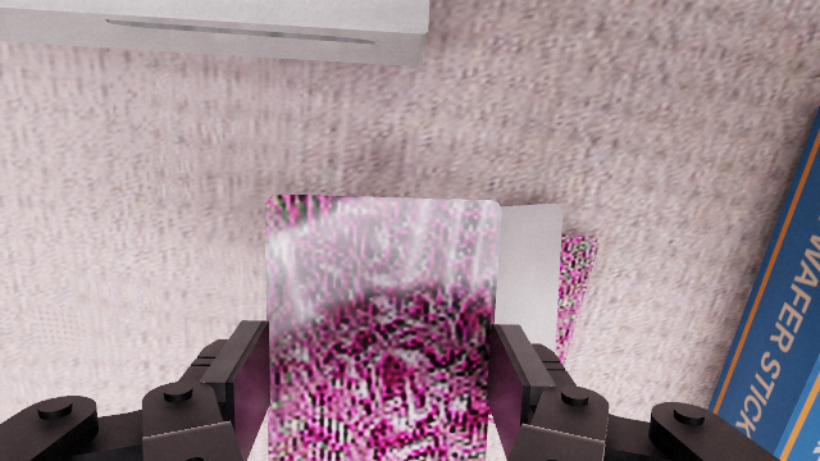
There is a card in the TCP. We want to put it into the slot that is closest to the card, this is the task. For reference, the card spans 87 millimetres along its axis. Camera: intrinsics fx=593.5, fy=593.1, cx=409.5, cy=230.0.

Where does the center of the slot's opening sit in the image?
(243, 32)
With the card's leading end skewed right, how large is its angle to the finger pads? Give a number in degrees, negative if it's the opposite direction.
+0.1
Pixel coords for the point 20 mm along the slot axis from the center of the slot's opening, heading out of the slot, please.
(238, 120)
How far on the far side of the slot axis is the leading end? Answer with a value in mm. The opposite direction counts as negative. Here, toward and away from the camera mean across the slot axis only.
+3
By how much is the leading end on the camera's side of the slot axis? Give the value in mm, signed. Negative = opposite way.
-3
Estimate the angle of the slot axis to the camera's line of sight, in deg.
71.6
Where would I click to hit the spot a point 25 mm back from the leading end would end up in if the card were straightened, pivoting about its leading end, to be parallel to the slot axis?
(379, 301)
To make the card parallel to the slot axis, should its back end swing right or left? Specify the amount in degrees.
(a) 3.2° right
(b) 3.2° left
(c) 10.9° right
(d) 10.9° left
b
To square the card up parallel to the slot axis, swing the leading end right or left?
right
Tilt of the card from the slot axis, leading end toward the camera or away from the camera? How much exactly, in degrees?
12.6° toward
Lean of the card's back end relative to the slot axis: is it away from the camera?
yes
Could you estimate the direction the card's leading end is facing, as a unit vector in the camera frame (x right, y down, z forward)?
[0.03, -0.98, -0.20]
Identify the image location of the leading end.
(384, 196)
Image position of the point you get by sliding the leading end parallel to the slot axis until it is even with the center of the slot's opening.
(392, 52)
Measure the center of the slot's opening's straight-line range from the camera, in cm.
14.7 cm
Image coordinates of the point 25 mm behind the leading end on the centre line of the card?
(382, 296)
